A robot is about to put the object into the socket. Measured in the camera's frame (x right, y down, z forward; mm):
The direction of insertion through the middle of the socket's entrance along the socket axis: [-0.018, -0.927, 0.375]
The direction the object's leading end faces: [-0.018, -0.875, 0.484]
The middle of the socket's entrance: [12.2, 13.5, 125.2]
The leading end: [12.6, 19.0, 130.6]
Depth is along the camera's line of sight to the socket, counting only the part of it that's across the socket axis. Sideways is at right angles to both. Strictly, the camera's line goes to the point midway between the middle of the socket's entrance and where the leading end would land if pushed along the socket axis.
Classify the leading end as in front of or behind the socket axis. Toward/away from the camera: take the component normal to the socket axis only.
behind
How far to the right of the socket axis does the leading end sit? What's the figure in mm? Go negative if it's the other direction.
0
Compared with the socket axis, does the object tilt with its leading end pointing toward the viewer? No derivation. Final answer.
no
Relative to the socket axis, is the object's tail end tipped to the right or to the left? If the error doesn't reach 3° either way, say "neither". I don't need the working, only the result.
neither
